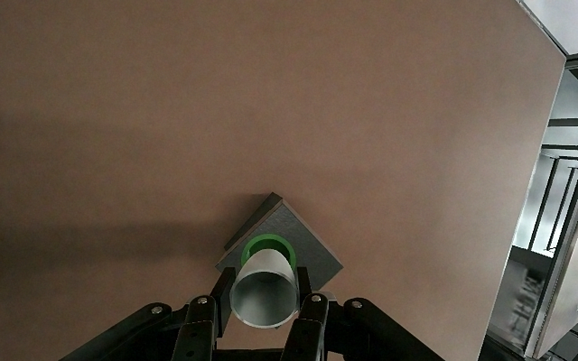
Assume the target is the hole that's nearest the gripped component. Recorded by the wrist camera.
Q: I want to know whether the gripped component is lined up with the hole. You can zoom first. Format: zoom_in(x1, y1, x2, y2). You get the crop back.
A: zoom_in(190, 200, 350, 360)
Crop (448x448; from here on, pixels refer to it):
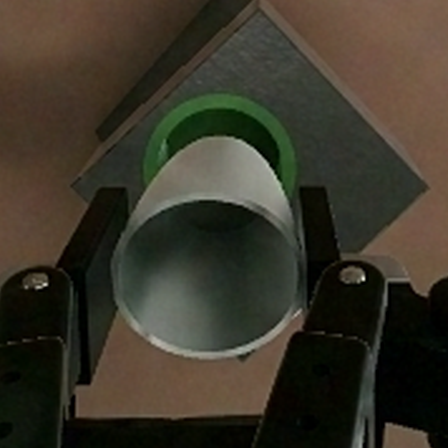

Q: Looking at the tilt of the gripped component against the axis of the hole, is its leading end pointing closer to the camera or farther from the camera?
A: Closer

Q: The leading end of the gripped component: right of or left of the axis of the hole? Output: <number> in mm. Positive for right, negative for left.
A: 0

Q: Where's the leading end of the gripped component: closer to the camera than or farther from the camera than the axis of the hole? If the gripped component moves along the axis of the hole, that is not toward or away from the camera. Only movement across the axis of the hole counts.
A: Closer

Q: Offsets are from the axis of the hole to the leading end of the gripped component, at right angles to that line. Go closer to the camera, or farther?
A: Farther.
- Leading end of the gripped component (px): (219, 179)
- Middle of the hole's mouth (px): (219, 169)
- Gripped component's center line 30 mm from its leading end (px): (210, 258)
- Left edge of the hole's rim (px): (157, 159)
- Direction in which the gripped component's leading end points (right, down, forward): [-0.02, -0.24, 0.97]
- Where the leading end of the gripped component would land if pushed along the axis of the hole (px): (227, 134)
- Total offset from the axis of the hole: 12 mm
